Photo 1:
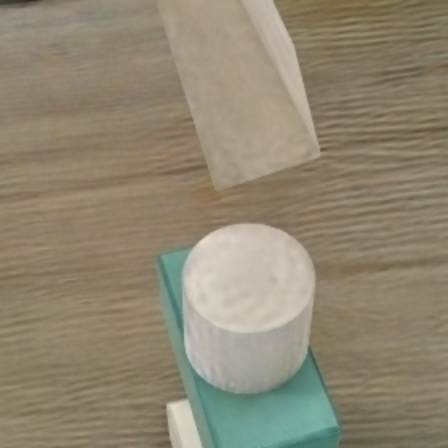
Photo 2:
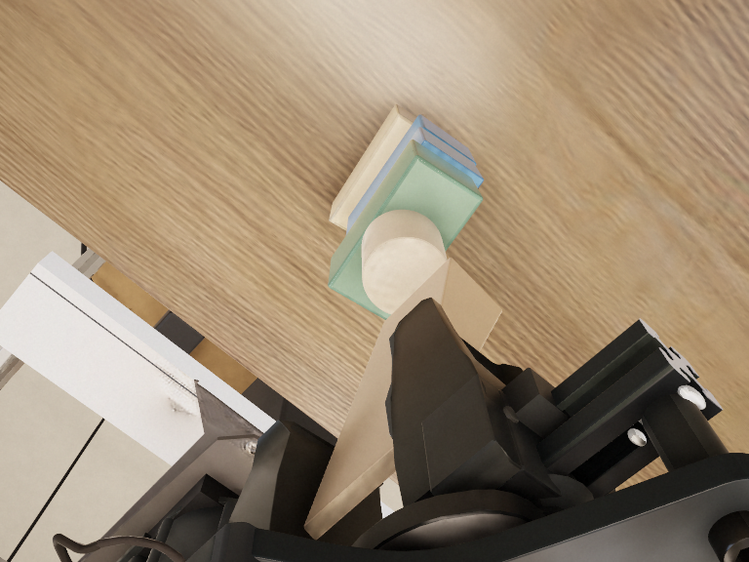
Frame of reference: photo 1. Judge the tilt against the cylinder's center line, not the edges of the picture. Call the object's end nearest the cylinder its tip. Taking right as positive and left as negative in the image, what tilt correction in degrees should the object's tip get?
-14.8°

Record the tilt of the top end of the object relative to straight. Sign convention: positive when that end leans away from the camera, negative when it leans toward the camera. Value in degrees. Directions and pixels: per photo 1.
-6.4°

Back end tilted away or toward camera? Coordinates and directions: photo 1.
toward

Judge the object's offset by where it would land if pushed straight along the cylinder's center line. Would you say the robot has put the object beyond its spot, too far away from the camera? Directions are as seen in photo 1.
Yes

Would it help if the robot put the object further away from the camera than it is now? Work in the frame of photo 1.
No
